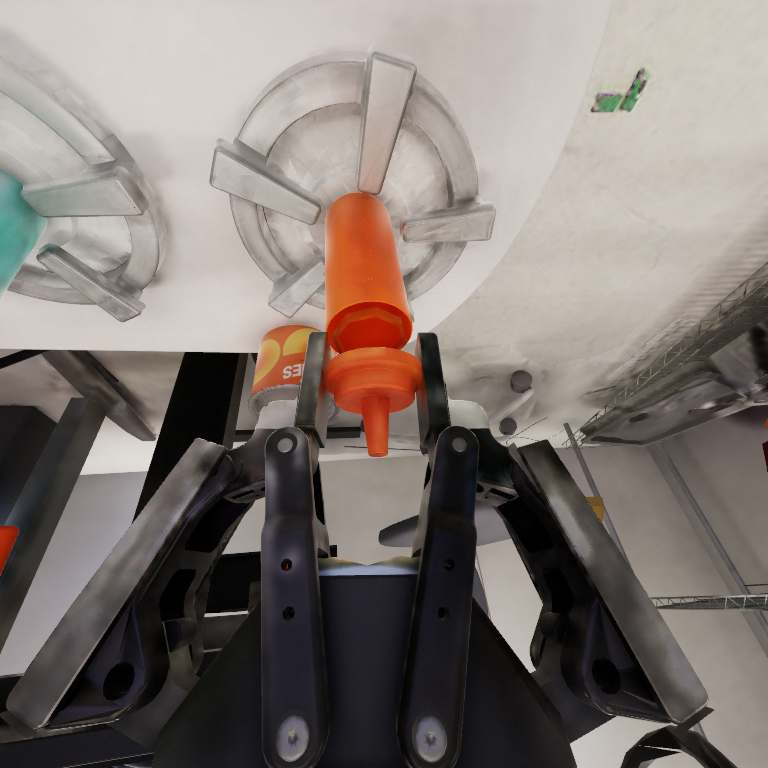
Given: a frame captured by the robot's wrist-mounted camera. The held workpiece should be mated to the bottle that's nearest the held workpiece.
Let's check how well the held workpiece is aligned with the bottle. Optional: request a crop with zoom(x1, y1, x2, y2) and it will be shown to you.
zoom(220, 280, 470, 530)
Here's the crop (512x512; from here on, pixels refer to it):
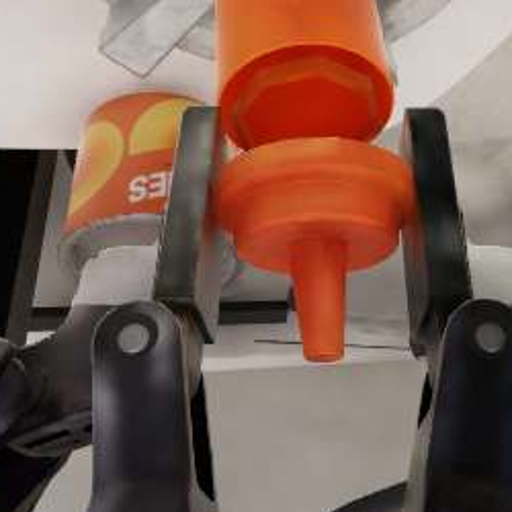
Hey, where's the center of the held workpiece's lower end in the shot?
(315, 186)
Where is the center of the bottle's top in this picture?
(307, 126)
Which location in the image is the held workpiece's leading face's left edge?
(215, 189)
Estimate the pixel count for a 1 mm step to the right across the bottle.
5.1
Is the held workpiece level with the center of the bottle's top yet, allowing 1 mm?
No
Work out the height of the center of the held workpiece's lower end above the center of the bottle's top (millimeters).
17.1
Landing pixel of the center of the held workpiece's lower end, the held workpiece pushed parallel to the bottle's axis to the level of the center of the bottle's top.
(309, 114)
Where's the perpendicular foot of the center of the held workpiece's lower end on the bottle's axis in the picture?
(313, 197)
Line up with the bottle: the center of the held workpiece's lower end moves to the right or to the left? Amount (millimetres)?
0.5 mm left
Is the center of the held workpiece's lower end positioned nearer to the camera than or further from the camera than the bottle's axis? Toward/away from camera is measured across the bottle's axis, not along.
Nearer
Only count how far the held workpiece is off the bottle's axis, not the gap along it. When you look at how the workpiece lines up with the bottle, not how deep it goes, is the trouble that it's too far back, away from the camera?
No
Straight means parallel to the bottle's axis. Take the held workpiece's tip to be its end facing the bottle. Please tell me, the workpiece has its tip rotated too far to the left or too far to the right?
Too far to the right.
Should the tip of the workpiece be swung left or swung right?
It should be swung left.
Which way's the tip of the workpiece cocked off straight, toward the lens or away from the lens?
Toward
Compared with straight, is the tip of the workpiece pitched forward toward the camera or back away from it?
The tip is pitched forward toward the camera.
